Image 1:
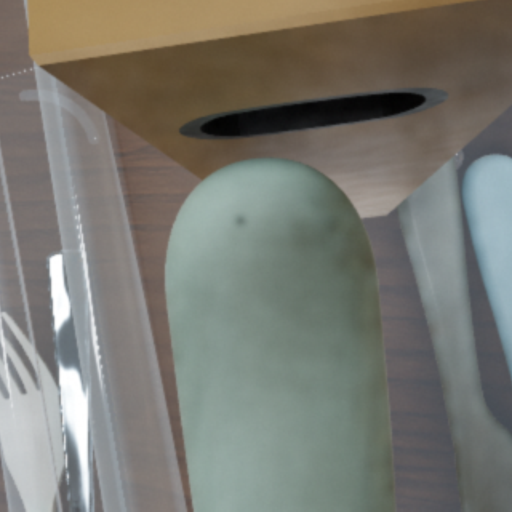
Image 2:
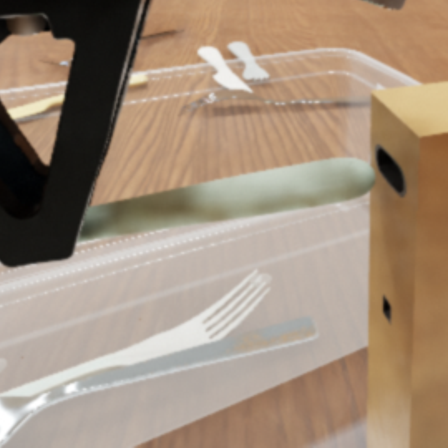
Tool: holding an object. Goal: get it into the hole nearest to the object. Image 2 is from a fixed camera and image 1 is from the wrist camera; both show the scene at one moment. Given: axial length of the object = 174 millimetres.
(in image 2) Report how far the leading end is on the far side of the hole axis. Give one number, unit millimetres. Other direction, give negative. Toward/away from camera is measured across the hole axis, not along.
7.5
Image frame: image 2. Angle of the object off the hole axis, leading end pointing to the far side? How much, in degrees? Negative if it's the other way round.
1
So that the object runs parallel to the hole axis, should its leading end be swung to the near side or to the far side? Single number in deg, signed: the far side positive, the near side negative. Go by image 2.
-1
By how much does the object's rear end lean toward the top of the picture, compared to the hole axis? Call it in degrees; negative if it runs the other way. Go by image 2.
0
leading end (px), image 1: (255,159)
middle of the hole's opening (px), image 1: (311,116)
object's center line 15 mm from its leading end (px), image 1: (270,297)
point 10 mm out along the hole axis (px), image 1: (322,212)
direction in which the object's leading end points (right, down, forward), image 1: [-0.11, -0.98, 0.16]
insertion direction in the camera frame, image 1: [-0.10, -0.98, 0.16]
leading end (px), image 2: (373,172)
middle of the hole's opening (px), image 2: (389,169)
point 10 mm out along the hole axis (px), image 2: (359,175)
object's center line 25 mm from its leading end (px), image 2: (295,186)
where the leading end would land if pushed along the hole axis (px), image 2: (382,171)
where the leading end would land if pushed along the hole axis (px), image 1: (252,133)
